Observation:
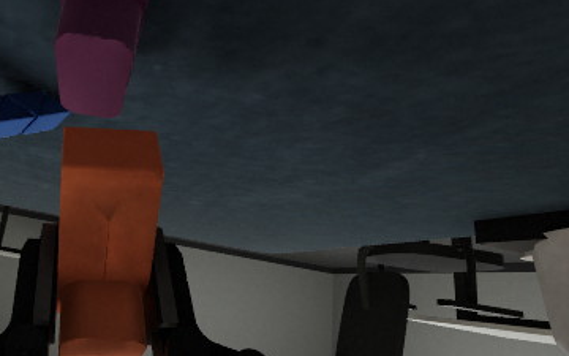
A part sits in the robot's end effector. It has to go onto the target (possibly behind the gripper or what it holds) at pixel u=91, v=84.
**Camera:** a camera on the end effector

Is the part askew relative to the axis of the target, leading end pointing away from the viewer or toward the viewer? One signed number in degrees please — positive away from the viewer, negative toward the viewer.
27
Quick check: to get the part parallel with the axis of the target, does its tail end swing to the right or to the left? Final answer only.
left
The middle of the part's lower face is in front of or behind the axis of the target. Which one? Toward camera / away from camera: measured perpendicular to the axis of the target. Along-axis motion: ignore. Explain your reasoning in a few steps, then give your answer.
Leading end at x=101, y=189, target at x=91, y=84
Gap along the axis ≈ 41.0 mm
Pushed straight on, it lands at x=117, y=96
Its miss has a component of 7.6 px away from the viewer
Scale that way ≈ 1.2 px/mm
Offset = 7.6 / 1.2 = 6.3 mm
So: behind
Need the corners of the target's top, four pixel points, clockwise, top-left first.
x=51, y=29, x=138, y=44, x=119, y=121, x=60, y=111
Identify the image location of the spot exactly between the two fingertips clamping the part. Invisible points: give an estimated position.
x=100, y=251
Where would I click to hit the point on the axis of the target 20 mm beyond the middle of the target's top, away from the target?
x=83, y=129
